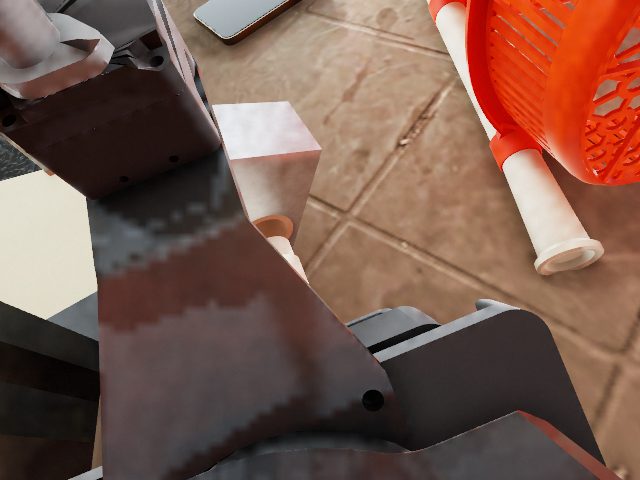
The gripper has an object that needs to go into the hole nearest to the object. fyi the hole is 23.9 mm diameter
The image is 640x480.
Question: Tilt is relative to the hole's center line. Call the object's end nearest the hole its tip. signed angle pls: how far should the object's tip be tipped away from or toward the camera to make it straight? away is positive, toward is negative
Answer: +7.0°
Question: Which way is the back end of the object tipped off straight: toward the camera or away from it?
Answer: The back end is tipped away from the camera.
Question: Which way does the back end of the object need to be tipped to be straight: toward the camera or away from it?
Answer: The back end needs to be tipped toward the camera.
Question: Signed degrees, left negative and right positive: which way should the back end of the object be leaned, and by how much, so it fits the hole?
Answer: +6.7°
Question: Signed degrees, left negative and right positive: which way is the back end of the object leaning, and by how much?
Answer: -6.7°
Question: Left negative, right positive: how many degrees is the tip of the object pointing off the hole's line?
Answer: 6.7°
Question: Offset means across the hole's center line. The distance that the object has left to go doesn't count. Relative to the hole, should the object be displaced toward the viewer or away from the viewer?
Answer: Away from the viewer
